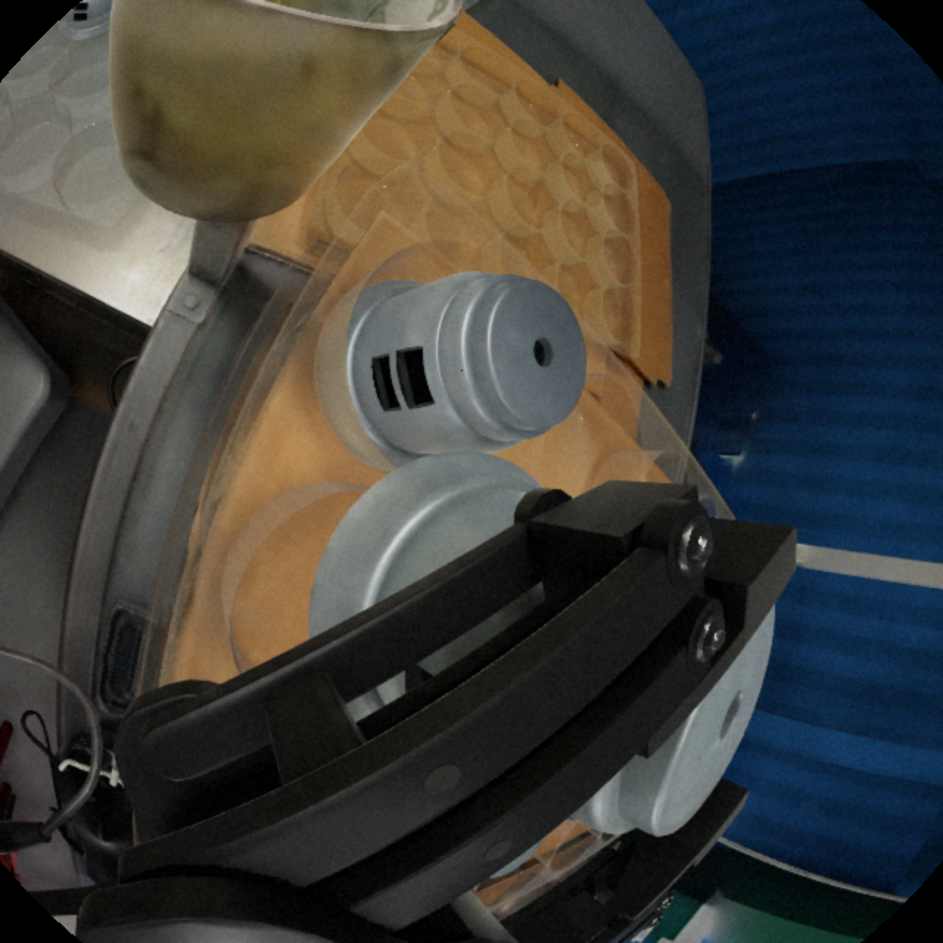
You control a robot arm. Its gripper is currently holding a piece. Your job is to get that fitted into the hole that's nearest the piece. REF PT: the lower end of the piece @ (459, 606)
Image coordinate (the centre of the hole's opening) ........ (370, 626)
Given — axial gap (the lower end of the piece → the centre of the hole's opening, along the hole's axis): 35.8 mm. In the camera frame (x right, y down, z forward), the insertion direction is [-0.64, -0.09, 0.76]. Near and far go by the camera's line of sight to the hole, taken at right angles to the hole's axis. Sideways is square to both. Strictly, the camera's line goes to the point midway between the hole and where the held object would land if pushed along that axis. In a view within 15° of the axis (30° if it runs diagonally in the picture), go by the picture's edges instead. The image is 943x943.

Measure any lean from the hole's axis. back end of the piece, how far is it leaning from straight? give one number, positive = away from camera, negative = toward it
-5°
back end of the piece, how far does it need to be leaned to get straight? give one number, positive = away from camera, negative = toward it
+5°
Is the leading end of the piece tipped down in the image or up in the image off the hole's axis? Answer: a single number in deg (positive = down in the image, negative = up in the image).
0
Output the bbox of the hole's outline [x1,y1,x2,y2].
[229, 487, 476, 739]
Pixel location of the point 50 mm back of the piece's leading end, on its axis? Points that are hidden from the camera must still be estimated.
(594, 666)
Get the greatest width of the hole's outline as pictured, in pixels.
267 px
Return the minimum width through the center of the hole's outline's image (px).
227 px
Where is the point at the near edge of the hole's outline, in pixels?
(257, 548)
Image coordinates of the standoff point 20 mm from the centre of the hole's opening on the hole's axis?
(398, 649)
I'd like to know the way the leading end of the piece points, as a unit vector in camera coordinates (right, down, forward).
[-0.60, -0.03, 0.80]
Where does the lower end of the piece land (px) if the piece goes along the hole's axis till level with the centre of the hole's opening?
(398, 573)
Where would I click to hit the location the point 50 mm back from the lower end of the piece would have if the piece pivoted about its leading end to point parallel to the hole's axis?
(600, 673)
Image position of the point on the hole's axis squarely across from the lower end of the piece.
(425, 670)
